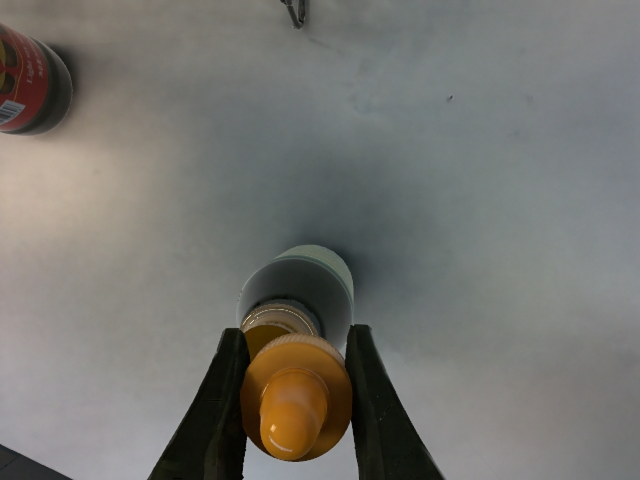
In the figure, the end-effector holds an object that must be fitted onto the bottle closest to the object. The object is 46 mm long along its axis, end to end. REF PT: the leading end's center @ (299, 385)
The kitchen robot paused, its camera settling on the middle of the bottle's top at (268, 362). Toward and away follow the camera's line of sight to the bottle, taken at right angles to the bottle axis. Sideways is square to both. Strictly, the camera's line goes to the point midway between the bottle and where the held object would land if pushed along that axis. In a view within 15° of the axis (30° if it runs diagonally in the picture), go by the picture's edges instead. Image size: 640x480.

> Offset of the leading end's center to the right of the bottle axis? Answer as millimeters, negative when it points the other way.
11.7

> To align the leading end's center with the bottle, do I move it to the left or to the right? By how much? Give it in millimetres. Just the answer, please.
left, 11.7 mm

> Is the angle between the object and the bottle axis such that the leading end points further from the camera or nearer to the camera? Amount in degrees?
further, 10°

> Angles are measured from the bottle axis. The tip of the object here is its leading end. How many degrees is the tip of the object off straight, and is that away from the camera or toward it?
10°, away from the camera
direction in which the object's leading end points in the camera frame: [0.01, 0.10, 0.99]
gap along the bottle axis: 14.4 mm
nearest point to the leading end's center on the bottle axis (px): (259, 378)
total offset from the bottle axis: 12.1 mm
